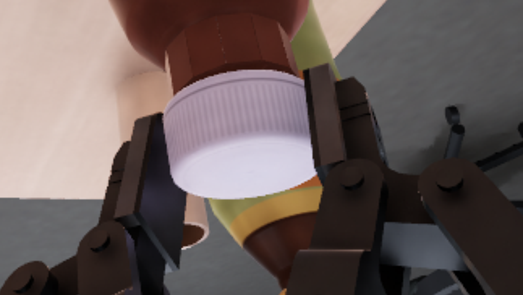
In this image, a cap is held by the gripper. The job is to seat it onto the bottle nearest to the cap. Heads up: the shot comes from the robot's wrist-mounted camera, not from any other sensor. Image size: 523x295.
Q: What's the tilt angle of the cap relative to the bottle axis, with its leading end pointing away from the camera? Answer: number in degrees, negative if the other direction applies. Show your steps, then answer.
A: Leading end at (239, 106)
10 mm back along its center line: (244, 140)
If it were straight, that would be at (246, 139)
The difference has a component of 0.8 px further from the camera
At about 1.73 px/mm, that's 0.8 / 1.73 = 0.5 mm
Its rear end leans asin(0.5 / 10) = 3° that way, so its leading end points nearer to the camera
Answer: -3

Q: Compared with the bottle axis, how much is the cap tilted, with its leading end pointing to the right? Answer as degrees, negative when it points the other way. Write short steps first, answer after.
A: Leading end at (239, 106)
10 mm back along its center line: (244, 140)
If it were straight, that would be at (246, 139)
The difference has a component of 2.4 px to the left
At about 3.82 px/mm, that's 2.4 / 3.82 = 0.6 mm
Its rear end leans asin(0.6 / 10) = 3° that way, so its leading end points to the right
Answer: +3
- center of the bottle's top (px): (236, 98)
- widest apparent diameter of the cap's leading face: 154 px
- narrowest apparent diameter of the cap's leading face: 70 px
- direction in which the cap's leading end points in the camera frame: [-0.11, -0.83, 0.55]
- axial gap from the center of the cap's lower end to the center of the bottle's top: 2.5 mm
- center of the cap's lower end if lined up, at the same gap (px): (238, 106)
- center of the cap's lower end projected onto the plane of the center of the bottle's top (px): (237, 98)
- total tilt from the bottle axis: 4°
